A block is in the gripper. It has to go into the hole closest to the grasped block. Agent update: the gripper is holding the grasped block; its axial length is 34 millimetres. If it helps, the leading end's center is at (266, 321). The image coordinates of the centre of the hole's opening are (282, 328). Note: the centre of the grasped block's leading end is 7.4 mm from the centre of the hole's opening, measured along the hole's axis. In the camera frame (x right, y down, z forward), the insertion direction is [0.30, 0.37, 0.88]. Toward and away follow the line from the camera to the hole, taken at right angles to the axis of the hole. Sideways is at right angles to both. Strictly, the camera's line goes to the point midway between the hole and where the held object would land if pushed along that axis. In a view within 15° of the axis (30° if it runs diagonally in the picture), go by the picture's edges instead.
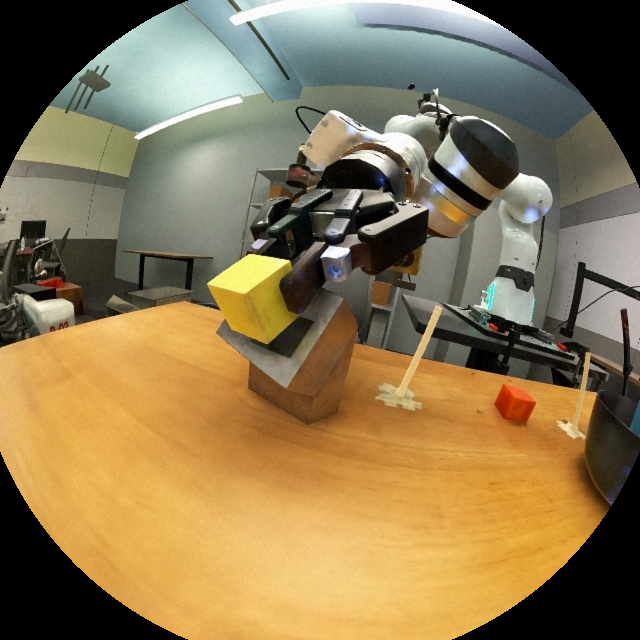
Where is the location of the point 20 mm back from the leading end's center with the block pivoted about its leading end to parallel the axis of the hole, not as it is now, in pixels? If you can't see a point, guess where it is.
(246, 306)
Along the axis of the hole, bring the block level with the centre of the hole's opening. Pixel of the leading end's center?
(272, 326)
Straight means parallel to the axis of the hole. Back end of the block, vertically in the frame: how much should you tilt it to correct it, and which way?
22°, down
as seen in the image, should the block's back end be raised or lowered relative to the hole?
it should be lowered.
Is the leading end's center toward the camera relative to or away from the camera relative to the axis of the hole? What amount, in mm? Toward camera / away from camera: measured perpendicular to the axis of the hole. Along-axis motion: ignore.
6 mm away
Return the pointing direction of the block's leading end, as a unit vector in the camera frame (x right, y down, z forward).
[0.14, 0.70, 0.70]
